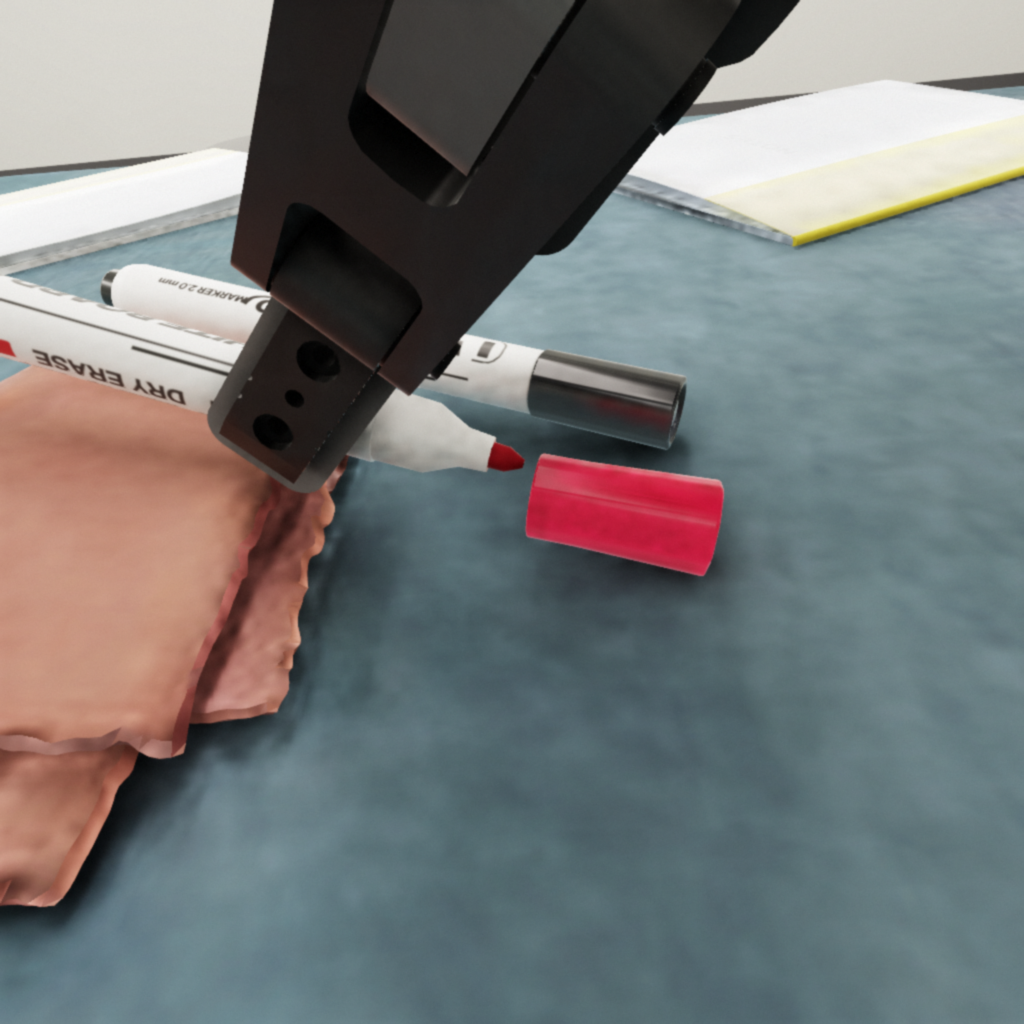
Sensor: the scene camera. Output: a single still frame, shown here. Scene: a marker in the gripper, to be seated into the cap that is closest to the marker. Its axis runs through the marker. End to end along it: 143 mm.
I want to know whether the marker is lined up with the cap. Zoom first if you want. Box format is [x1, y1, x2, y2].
[390, 380, 610, 600]
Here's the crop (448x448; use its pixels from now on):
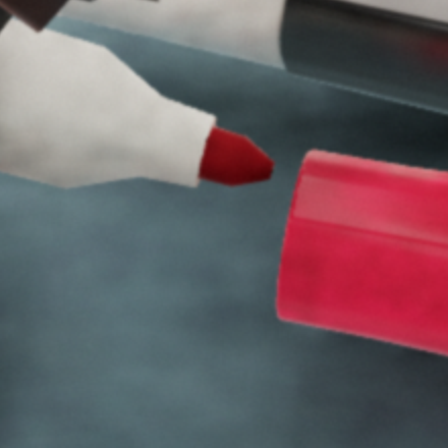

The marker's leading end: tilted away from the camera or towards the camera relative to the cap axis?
away

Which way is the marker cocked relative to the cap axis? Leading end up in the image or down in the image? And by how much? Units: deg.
down, 5.4°

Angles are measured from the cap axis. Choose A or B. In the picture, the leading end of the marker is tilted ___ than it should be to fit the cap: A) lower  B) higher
A

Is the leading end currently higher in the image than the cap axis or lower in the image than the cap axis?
higher

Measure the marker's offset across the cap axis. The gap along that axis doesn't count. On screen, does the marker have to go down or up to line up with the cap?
Down
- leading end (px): x=272, y=171
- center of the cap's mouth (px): x=294, y=233
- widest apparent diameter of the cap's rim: 152 px
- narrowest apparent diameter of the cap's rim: 15 px
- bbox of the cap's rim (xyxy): [277, 158, 309, 308]
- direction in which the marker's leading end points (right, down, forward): [0.96, 0.28, -0.04]
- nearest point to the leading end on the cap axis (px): x=259, y=227
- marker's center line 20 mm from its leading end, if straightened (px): x=51, y=130
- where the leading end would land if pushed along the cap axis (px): x=306, y=177
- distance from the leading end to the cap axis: 5.2 mm
